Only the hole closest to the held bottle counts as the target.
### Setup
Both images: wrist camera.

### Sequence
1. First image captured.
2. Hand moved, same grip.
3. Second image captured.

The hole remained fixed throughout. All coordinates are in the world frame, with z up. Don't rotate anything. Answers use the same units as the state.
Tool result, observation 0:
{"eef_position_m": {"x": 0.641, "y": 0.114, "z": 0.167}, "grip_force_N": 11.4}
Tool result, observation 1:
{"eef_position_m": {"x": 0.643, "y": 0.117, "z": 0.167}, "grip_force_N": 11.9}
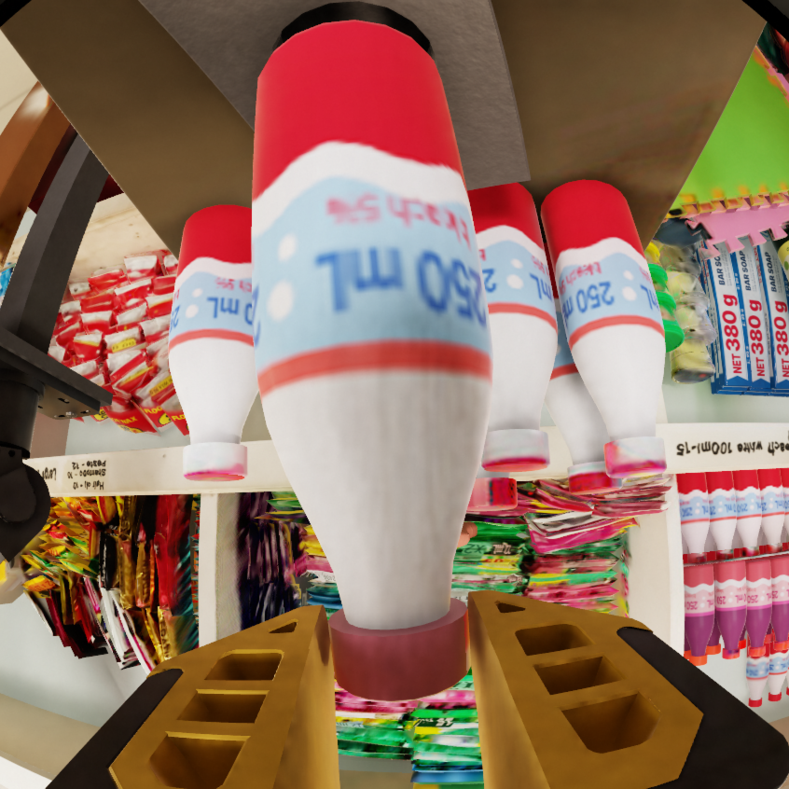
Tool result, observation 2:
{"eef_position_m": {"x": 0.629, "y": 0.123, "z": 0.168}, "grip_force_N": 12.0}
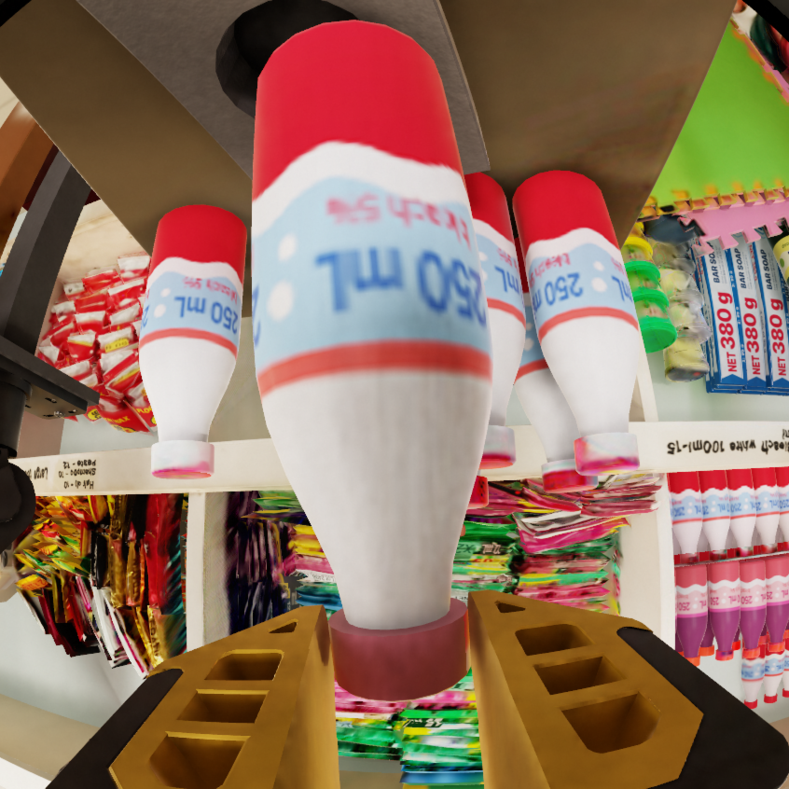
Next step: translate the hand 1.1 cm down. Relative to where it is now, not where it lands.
{"x": 0.000, "y": 0.000, "z": -0.011}
